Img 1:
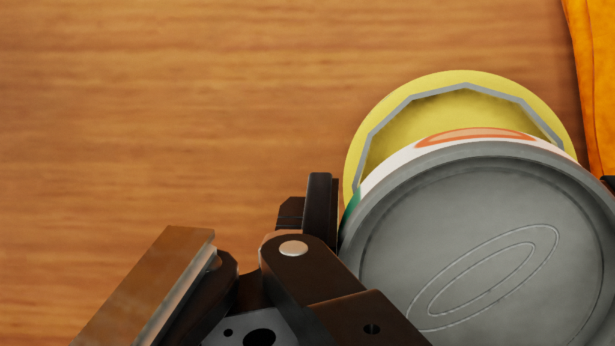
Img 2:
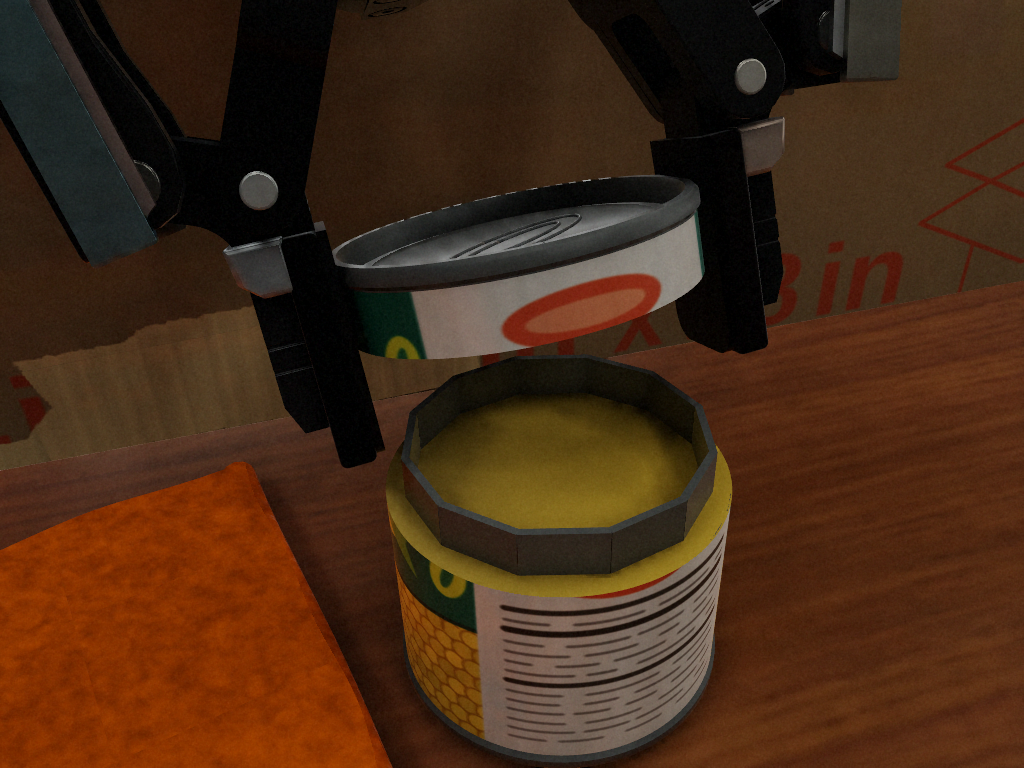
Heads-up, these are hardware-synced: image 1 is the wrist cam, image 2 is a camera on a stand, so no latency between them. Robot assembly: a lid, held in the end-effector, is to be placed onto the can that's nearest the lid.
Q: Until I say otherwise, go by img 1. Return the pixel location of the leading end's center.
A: [472, 258]

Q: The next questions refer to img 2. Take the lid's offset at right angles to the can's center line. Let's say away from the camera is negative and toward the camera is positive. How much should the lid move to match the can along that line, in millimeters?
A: +11.4 mm

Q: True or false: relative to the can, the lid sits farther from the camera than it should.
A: True

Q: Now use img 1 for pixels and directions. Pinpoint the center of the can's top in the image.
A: [460, 191]

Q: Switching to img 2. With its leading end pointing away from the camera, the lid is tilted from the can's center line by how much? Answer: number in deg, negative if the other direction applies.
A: -12

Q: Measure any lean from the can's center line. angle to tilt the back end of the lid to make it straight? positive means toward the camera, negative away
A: +12°

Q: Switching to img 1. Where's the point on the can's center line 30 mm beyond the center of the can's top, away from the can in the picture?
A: [467, 210]

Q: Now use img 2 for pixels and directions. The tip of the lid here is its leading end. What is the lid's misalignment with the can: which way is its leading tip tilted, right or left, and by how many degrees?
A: Right, 10 degrees

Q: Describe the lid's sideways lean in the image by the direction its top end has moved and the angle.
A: Left, 10°

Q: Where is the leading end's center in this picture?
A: [524, 295]

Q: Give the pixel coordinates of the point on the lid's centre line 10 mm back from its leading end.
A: [513, 240]

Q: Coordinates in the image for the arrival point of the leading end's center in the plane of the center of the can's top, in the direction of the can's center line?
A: [526, 397]

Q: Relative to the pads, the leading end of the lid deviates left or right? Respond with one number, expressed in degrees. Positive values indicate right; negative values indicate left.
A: 0

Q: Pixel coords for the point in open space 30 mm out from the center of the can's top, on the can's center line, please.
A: [556, 278]

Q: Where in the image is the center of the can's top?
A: [557, 431]

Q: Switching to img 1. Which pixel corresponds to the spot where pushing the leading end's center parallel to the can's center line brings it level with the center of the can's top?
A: [466, 239]
